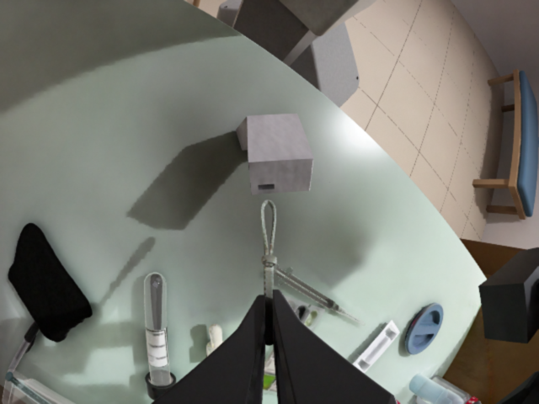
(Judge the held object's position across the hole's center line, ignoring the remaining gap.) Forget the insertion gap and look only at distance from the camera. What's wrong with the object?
Too far from the camera.
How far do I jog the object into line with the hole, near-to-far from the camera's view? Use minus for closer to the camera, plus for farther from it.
-5.2 mm
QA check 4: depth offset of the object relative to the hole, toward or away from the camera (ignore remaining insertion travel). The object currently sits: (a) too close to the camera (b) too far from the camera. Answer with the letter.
b
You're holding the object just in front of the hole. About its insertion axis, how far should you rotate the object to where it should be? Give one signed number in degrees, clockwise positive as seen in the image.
-12.1°
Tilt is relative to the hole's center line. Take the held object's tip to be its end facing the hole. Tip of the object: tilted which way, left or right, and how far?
4.2° to the right
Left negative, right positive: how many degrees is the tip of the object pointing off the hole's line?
4.2°
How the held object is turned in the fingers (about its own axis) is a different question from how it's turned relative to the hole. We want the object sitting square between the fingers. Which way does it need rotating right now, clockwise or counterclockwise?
It needs rotating counterclockwise, by 11.1°.
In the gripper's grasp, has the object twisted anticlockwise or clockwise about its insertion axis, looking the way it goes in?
Clockwise
